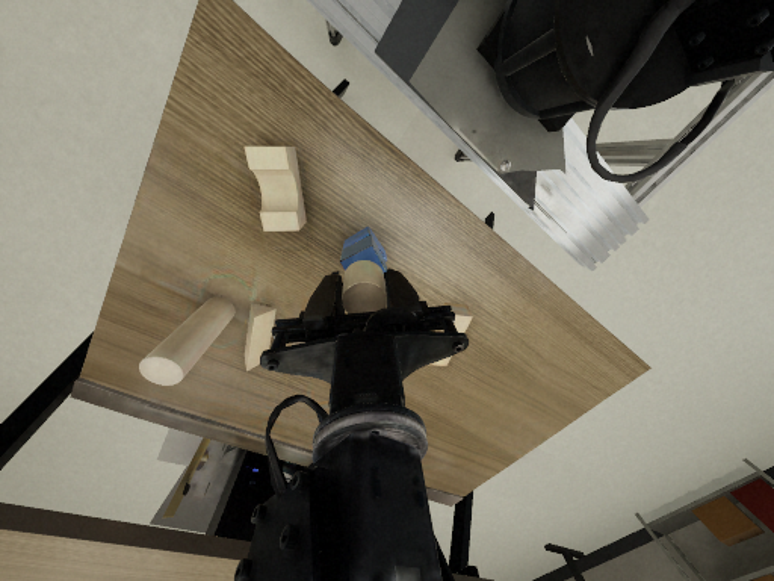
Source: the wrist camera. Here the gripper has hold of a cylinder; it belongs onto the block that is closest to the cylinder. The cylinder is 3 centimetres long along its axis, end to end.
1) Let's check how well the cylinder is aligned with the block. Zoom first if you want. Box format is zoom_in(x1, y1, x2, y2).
zoom_in(280, 190, 440, 350)
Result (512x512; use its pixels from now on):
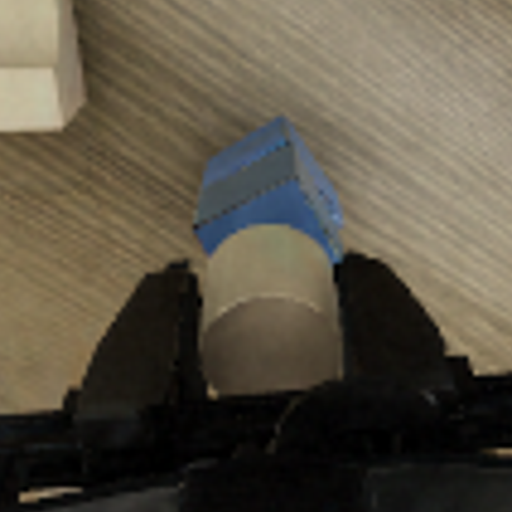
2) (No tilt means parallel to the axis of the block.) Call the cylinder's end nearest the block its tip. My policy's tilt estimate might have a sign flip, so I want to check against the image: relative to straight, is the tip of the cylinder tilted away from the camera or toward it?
The tip is tilted toward the camera.
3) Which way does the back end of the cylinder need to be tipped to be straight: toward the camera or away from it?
The back end needs to be tipped toward the camera.
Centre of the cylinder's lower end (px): x=270, y=281
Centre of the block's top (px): x=270, y=253
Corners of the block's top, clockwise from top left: x=186, y=229, x=296, y=173, x=351, y=274, x=246, y=326
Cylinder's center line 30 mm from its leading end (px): x=271, y=358
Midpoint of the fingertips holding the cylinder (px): x=270, y=301
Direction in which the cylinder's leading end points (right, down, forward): [-0.09, -0.55, 0.83]
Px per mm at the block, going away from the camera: 3.8
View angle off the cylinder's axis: 30.2 deg
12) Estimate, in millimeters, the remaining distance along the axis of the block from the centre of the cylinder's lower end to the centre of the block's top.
Can't tell exactly at this size: about 0 to 20 mm. A closer look would help.
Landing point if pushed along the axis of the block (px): x=269, y=254
